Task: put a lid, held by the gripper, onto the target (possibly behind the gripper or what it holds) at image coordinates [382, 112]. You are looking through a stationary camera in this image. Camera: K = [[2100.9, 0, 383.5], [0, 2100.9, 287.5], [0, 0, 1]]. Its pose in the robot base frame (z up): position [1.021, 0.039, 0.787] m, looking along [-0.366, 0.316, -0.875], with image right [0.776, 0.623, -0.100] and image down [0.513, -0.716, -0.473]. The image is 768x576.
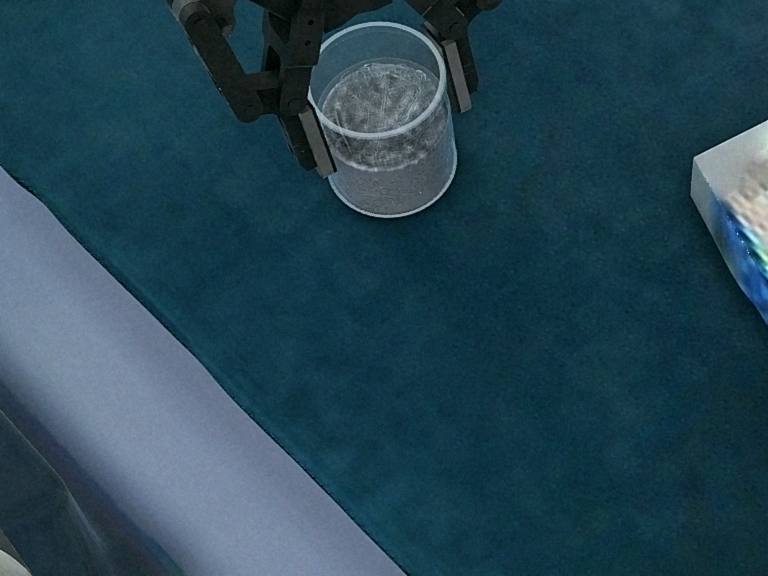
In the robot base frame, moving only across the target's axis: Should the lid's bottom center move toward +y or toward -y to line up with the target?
-y

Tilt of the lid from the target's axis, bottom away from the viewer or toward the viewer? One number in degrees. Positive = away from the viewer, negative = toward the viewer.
-0.9

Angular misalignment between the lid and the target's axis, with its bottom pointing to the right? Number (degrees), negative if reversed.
-0.5

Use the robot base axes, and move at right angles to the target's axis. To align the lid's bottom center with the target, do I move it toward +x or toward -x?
+x

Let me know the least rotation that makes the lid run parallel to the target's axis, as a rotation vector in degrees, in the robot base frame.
[1, 0, 0]

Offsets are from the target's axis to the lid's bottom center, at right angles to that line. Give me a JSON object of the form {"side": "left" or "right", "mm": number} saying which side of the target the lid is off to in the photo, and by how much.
{"side": "left", "mm": 0.7}

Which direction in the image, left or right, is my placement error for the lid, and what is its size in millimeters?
Left, 0.7 mm

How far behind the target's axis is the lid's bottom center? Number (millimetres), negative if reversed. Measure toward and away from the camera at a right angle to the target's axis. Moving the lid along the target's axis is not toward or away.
2.5

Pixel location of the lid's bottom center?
(376, 88)

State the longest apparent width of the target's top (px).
136

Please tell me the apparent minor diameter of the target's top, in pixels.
113

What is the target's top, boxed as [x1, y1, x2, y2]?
[315, 56, 450, 170]

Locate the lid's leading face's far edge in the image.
(366, 32)

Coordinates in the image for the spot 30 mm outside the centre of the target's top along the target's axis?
(375, 73)

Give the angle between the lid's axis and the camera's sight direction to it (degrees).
35.2

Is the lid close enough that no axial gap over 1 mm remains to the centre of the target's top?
no

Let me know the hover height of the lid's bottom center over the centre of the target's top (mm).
15.3

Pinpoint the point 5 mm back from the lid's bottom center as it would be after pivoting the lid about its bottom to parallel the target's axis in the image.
(375, 81)

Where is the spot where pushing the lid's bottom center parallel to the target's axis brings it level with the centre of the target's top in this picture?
(380, 108)

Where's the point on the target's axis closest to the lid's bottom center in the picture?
(379, 92)
